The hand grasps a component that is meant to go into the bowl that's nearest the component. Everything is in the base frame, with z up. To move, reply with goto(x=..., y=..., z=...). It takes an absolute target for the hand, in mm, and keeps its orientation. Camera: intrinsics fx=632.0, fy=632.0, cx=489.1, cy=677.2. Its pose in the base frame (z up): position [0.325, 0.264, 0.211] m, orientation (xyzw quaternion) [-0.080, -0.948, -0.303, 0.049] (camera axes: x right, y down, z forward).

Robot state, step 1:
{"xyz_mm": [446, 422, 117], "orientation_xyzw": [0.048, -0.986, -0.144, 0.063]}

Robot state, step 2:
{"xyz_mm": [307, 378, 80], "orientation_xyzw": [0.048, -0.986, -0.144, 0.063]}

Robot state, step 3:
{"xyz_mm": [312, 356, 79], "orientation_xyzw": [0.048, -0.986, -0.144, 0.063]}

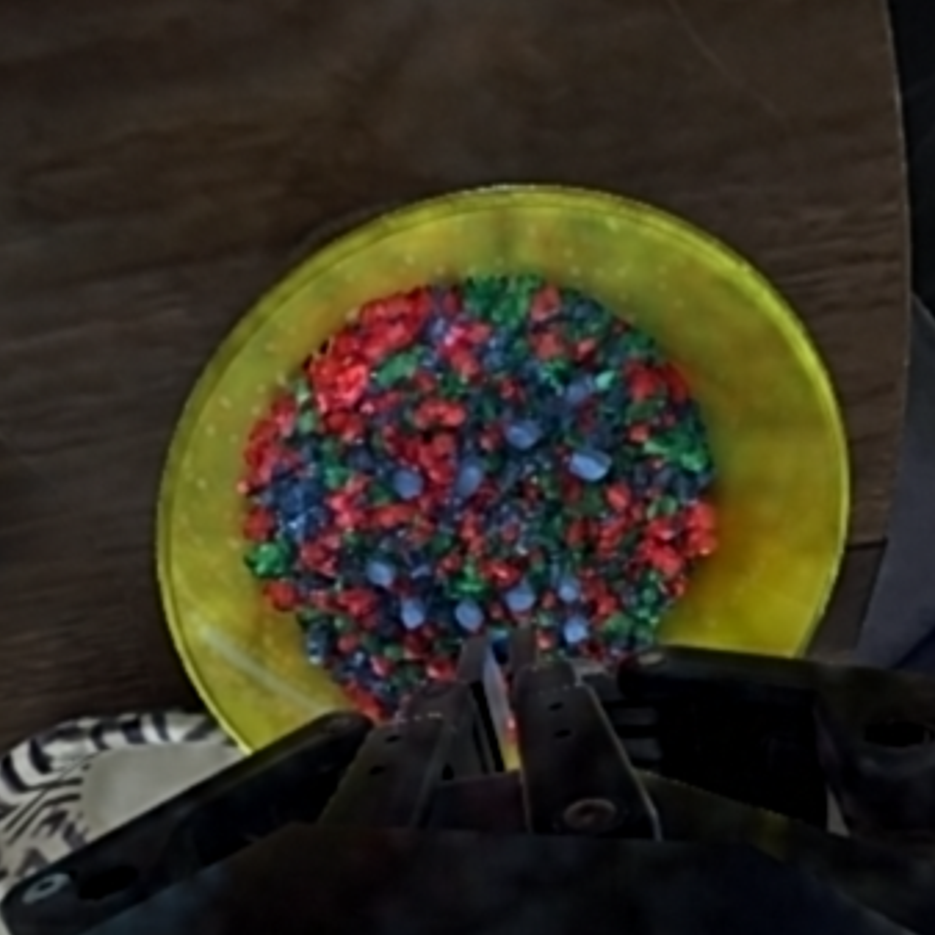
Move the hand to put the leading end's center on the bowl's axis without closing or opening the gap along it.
goto(x=305, y=353, z=79)

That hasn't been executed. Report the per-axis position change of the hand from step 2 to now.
[5, -22, -1]

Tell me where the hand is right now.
[312, 356, 79]
